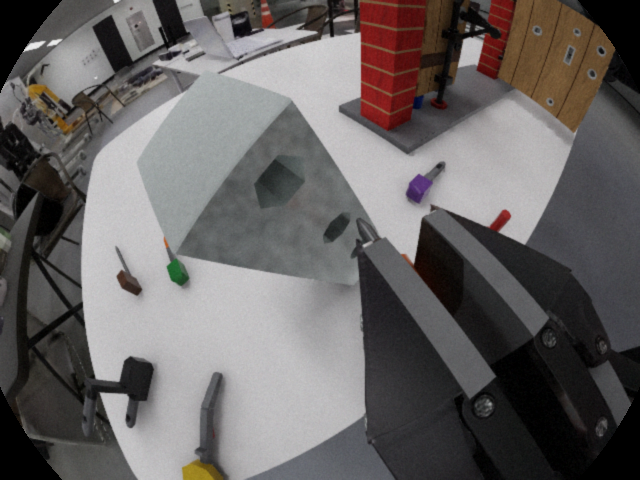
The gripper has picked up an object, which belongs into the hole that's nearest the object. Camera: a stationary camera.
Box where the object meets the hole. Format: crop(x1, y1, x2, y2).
crop(280, 160, 410, 290)
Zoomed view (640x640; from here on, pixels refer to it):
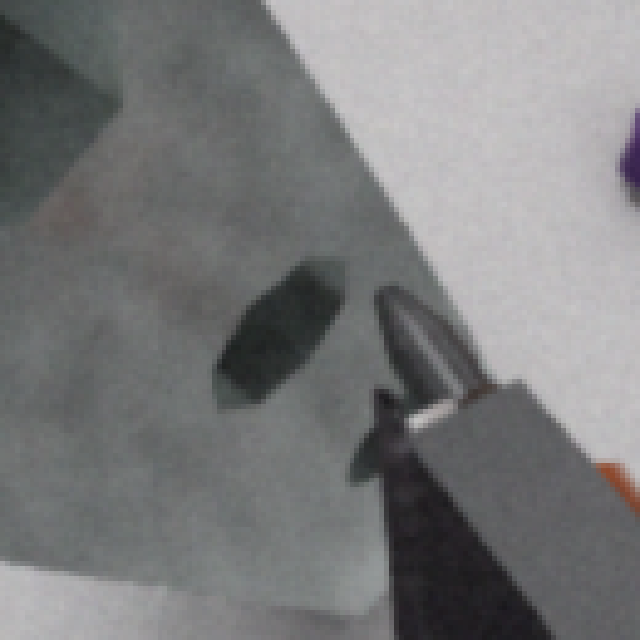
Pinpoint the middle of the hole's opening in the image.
(281,335)
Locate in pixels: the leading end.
(383,290)
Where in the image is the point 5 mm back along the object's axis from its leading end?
(421,346)
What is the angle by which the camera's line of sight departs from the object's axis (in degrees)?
63
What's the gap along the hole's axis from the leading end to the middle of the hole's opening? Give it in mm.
4.2 mm
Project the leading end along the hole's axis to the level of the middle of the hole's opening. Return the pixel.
(339,256)
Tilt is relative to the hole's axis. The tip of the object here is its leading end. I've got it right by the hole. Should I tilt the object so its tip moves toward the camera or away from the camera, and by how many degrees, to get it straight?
Tip toward the camera, 6°
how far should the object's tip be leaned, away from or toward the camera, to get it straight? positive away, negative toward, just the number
-6°
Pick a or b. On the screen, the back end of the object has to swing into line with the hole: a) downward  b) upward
b
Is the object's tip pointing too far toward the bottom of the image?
No
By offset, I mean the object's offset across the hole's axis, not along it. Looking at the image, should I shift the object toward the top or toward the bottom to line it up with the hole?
Shift it toward the bottom of the image.
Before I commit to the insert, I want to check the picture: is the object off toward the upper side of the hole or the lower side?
It's off toward the upper side in the picture.
